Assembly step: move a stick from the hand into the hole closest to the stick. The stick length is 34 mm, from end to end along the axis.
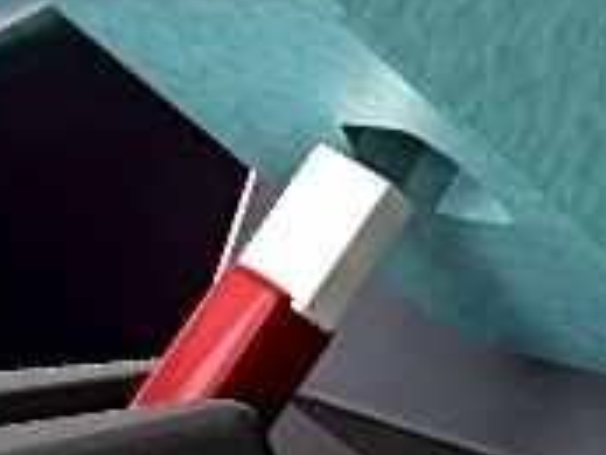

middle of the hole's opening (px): (425, 174)
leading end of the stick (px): (368, 173)
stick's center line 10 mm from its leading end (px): (285, 295)
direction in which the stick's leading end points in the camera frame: [0.56, -0.83, 0.02]
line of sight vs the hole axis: 74°
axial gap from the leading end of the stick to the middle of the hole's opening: 0.0012 m
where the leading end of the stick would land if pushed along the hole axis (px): (378, 159)
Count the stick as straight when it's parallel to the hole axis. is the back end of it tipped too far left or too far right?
left
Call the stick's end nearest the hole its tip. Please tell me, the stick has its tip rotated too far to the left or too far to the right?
Too far to the right.
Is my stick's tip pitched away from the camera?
No.
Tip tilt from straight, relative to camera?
10° toward the camera.
